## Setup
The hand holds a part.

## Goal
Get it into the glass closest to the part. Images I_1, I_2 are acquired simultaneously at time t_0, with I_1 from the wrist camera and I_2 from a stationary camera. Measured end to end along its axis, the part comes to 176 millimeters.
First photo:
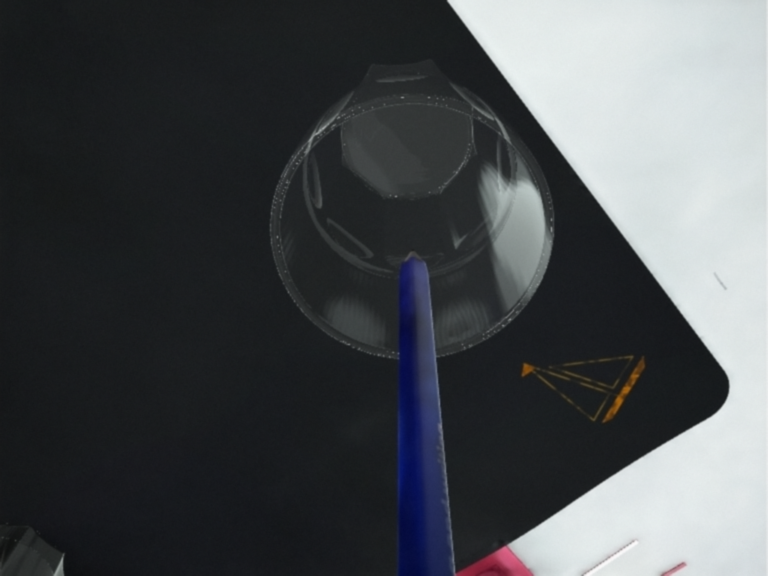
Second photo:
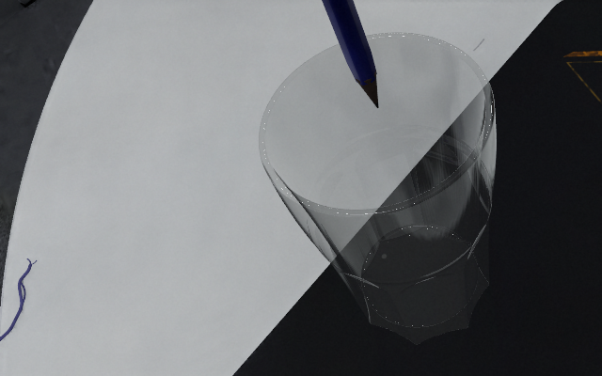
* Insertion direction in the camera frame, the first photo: [0.01, -0.42, 0.91]
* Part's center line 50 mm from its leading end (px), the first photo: [416, 326]
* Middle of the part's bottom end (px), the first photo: [412, 249]
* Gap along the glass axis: 0.18 cm
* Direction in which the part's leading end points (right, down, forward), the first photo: [0.02, -0.37, 0.93]

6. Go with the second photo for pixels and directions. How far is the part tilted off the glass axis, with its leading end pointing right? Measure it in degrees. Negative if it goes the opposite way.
3.2

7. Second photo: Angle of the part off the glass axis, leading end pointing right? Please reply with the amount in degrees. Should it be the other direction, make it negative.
3.2
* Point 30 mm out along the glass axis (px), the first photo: [414, 283]
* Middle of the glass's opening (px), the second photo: [370, 114]
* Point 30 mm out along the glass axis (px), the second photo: [350, 47]
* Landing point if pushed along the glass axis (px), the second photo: [379, 111]
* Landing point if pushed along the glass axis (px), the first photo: [412, 247]
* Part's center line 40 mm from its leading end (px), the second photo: [343, 16]
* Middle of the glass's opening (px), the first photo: [411, 237]

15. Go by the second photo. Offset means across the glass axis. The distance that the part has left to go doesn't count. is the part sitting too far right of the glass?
yes
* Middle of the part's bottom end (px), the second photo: [378, 108]

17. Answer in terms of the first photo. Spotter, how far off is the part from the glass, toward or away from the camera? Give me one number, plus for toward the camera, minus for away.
-2.9 mm

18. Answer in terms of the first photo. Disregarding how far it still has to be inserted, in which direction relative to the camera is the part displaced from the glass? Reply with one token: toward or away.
away
